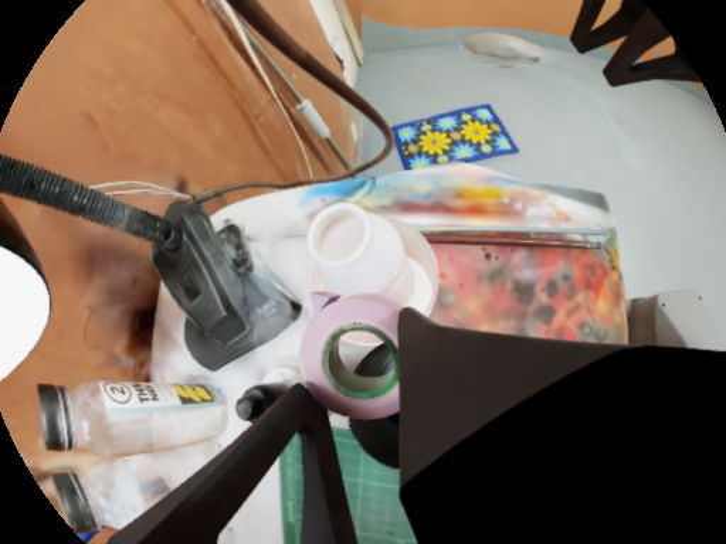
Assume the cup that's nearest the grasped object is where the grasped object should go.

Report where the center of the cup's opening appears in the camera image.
(416,407)
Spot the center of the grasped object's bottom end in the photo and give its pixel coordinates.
(369,349)
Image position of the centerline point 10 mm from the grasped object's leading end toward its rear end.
(363,356)
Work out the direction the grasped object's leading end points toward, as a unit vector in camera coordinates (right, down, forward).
[0.22, 0.03, 0.98]
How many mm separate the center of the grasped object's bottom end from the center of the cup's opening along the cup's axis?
Hard to tell when looking along the axis: roughly 13 to 26 mm. A look from the side would settle it.
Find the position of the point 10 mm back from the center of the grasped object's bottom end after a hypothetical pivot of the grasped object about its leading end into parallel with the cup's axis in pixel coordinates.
(361,349)
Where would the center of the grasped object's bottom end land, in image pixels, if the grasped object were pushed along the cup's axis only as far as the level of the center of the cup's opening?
(379,348)
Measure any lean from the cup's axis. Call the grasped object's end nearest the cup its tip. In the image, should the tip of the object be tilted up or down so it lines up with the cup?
down
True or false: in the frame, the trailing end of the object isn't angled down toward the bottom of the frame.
False
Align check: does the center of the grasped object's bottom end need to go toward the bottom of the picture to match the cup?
yes
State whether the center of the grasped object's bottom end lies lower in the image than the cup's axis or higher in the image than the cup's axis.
higher
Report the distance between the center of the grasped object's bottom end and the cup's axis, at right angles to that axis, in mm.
30.9
